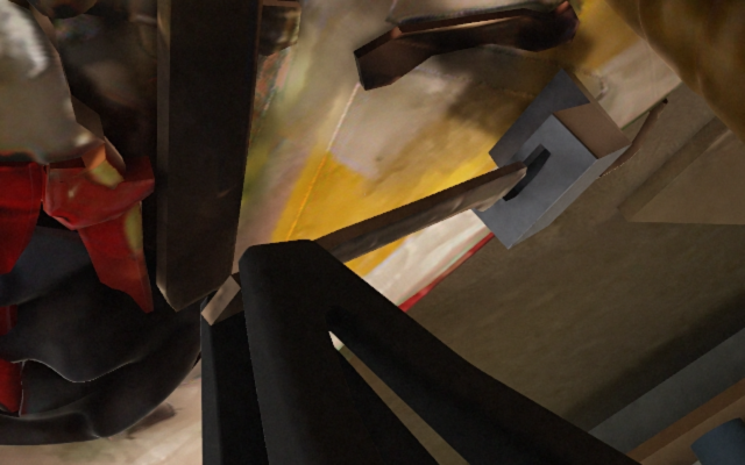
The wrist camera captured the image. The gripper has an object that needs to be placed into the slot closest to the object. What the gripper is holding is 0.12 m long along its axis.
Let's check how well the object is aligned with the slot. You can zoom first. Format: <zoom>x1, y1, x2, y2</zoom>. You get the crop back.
<zoom>430, 90, 600, 260</zoom>
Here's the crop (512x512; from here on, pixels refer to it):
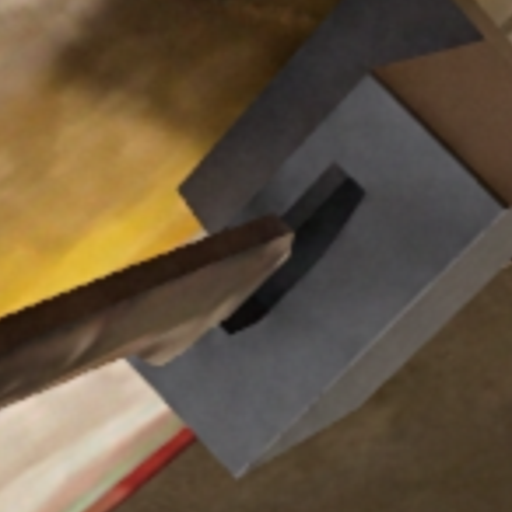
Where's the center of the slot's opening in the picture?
(284, 254)
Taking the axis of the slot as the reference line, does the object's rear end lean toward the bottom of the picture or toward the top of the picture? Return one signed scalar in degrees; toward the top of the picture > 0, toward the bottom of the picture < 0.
0
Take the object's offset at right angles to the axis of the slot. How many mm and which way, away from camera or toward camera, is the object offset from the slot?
3 mm away from the camera.
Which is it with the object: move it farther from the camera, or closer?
Move it closer to the camera, 3 mm.
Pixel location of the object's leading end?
(256, 272)
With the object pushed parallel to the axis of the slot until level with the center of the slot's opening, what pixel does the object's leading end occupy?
(260, 270)
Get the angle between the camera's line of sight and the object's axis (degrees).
24
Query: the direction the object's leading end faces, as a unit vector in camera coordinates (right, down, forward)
[0.53, -0.22, 0.82]
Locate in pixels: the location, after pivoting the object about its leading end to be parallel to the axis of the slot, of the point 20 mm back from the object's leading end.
(165, 309)
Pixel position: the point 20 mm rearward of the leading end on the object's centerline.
(165, 311)
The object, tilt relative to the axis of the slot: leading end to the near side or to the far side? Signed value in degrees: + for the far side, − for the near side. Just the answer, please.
0
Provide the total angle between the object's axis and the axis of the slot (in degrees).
1
